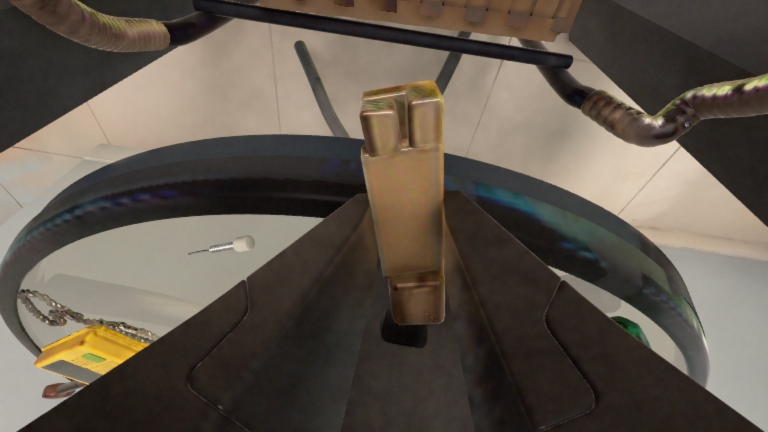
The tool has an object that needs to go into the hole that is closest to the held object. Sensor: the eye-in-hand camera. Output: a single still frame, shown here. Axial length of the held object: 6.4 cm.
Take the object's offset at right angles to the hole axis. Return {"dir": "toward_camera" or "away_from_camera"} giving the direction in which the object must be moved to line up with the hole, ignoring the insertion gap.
{"dir": "away_from_camera"}
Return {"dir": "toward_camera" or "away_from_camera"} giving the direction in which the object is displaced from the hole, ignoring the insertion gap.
{"dir": "toward_camera"}
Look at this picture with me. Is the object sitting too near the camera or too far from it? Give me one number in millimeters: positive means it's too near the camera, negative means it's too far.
+9.8 mm
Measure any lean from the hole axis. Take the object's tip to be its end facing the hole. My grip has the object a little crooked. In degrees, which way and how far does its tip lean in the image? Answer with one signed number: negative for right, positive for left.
-13°
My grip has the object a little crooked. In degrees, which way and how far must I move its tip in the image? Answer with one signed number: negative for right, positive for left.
13°
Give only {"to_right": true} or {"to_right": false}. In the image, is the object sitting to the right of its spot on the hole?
{"to_right": true}
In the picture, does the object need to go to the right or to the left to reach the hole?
It needs to go to the left.
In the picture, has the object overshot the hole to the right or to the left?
It has overshot to the right.
